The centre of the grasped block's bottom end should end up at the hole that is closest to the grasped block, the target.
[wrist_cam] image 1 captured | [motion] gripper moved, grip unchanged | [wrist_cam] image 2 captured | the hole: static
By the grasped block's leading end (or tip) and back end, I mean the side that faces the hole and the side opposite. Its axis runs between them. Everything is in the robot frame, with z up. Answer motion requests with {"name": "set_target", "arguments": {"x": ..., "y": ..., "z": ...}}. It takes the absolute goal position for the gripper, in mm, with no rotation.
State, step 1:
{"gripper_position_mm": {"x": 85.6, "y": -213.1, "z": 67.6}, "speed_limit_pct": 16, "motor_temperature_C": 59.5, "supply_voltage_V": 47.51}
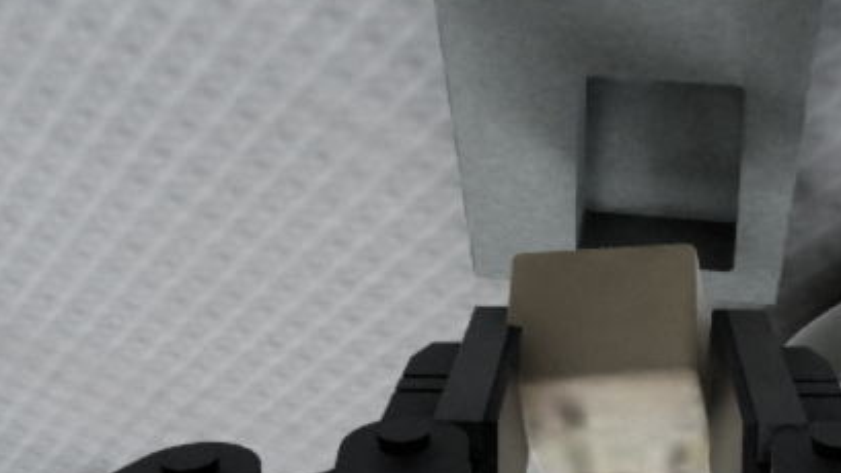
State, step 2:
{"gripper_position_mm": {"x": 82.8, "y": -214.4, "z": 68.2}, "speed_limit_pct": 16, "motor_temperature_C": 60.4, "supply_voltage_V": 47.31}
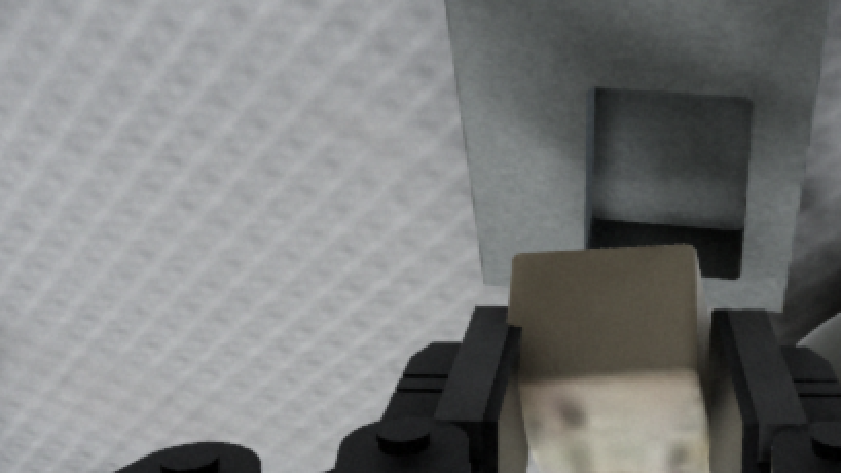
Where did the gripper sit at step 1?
{"x": 85.6, "y": -213.1, "z": 67.6}
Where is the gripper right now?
{"x": 82.8, "y": -214.4, "z": 68.2}
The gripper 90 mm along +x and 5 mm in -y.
{"name": "set_target", "arguments": {"x": 172.8, "y": -219.4, "z": 68.2}}
